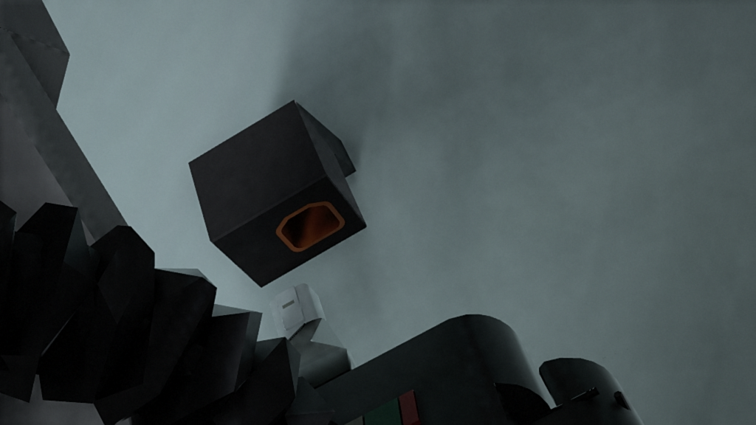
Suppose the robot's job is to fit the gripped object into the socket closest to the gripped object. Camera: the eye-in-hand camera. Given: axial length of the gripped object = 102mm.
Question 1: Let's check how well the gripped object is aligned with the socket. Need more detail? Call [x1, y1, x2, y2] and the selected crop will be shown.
[170, 200, 380, 410]
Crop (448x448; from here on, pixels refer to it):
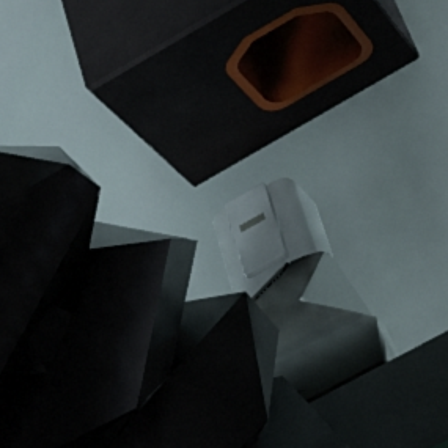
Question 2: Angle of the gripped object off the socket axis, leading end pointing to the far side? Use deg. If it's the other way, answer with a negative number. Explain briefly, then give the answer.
Leading end at [264, 213]
10 mm back along its center line: [287, 286]
If it were straight, that would be at [290, 287]
The difference has a component of 2.6 px to the near side
At about 5.5 px/mm, that's 2.6 / 5.5 = 0.5 mm
Its rear end leans asin(0.5 / 10) = 3° that way, so its leading end points to the far side
Final answer: 3
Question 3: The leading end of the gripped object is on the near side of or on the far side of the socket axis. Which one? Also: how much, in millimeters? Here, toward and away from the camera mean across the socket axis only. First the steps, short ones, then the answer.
Leading end at [264, 213], socket at [300, 58]
Gap along the axis ≈ 7.5 mm
Pushed straight in, it lands at [246, 161]
Its miss has a component of 78.3 px to the far side
Scale that way ≈ 5.98 px/mm
Offset = 78.3 / 5.98 = 13.1 mm
Final answer: Far side, 13.1 mm
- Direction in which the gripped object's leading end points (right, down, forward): [-0.30, -0.67, 0.68]
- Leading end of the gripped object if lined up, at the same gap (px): [320, 110]
